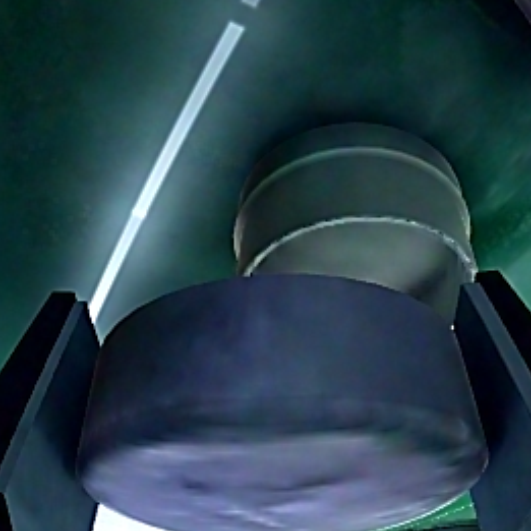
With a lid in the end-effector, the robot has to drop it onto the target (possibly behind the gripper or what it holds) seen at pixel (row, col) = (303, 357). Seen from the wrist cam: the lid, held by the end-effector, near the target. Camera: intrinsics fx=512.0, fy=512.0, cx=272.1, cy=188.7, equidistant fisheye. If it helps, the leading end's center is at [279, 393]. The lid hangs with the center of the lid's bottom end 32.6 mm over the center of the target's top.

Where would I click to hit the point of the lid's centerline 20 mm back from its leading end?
[283, 504]
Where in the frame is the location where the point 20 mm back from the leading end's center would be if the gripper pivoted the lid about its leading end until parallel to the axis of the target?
[273, 505]
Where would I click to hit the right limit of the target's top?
[477, 297]
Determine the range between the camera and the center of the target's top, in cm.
12.2 cm
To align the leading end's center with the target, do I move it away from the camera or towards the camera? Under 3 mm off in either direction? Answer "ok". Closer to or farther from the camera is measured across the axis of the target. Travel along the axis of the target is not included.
Away
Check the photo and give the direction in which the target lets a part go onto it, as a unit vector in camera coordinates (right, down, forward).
[0.05, -0.64, 0.77]
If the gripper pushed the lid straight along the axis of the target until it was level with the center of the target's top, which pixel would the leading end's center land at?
[286, 256]
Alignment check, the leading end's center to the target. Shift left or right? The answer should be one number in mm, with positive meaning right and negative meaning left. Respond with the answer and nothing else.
+16
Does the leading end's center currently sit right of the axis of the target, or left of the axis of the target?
Left
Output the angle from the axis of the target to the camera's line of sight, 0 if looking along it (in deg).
52.5°
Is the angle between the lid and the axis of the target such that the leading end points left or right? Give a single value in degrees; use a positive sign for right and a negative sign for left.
-4.3
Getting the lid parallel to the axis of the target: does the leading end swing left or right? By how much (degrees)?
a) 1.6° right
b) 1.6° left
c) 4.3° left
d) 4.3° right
d
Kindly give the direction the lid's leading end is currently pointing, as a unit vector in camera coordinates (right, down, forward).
[-0.02, -0.62, 0.78]
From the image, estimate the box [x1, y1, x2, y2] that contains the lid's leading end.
[97, 273, 460, 459]
